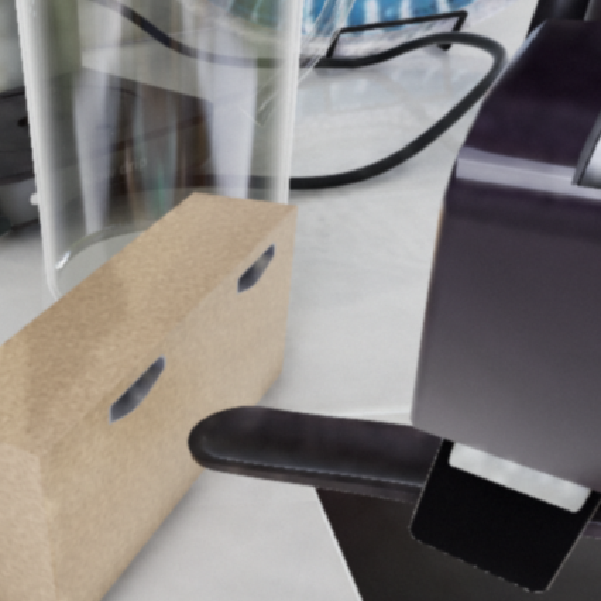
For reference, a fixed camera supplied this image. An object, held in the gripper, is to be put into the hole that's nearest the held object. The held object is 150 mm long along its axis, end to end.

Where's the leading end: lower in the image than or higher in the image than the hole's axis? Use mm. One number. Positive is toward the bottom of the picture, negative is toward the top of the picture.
5.0
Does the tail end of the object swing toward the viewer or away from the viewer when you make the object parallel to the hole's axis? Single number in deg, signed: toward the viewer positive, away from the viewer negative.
-9
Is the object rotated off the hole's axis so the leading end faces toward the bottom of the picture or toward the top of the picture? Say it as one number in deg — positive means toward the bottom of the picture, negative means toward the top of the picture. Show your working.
Leading end at (195, 430)
30 mm back along its center line: (320, 452)
If it were straight, that would be at (321, 473)
The difference has a component of 19.5 px toward the top of the picture
At about 4.49 px/mm, that's 19.5 / 4.49 = 4.3 mm
Its tail end leans asin(4.3 / 30) = 8° that way, so its leading end points toward the bottom of the picture
=> 8
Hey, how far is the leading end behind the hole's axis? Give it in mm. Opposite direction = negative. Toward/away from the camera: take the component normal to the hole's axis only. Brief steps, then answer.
Leading end at (195, 430), hole at (138, 391)
Gap along the axis ≈ 21.3 mm
Pushed straight in, it lands at (119, 404)
Its miss has a component of 13.5 px toward the viewer
Scale that way ≈ 1.57 px/mm
Offset = 13.5 / 1.57 = 8.6 mm
=> -8.6
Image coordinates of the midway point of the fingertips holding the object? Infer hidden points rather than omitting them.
(495, 509)
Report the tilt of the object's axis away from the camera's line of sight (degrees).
62 deg
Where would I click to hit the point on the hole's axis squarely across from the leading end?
(212, 415)
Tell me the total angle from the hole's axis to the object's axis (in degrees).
12 deg
